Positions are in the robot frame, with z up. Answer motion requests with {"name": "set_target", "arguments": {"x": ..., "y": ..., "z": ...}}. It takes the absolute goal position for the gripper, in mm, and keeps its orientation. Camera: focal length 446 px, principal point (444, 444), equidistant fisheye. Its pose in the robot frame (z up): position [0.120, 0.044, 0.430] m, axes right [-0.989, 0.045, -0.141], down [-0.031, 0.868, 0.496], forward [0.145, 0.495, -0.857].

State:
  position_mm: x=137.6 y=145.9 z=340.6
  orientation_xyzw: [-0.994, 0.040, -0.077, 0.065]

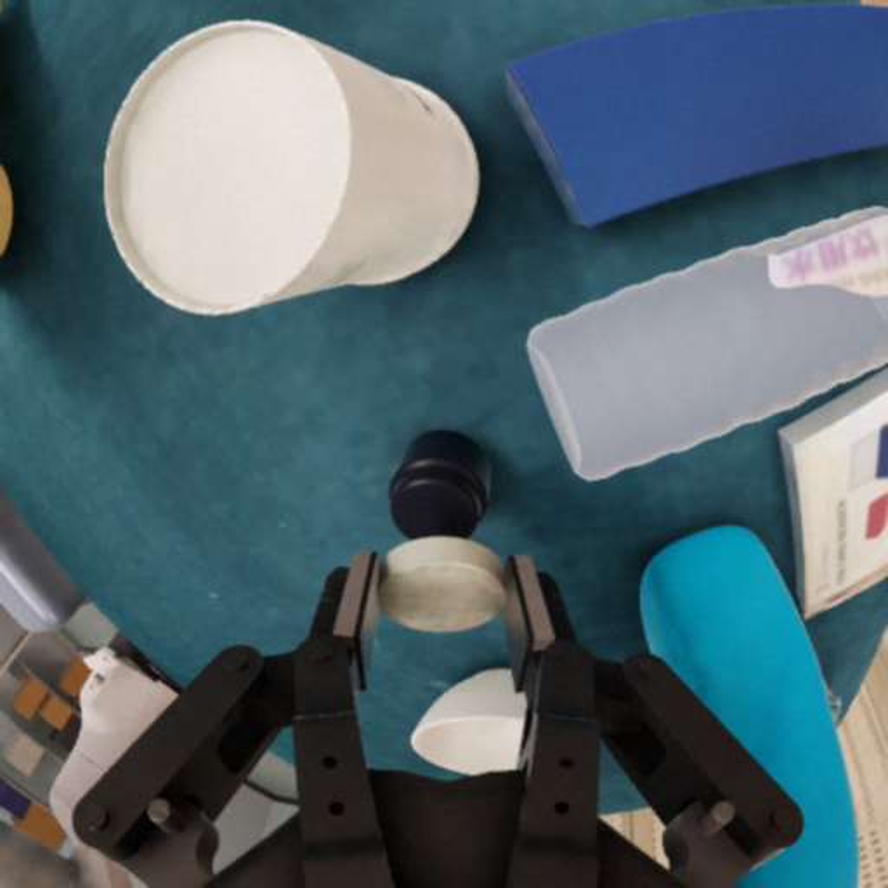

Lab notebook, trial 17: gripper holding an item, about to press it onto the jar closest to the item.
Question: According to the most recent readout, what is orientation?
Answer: [-0.994, 0.040, -0.077, 0.065]
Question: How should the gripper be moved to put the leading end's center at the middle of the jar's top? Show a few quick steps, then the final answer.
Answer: Now at x=137.6 y=145.9 z=340.6
Move by x=8.0 y=2.8 z=-32.6
x: 137.6 + 8.0 = 145.6
y: 145.9 + 2.8 = 148.7
z: 340.6 - 32.6 = 308.0
Answer: {"name": "set_target", "arguments": {"x": 145.6, "y": 148.7, "z": 308.0}}
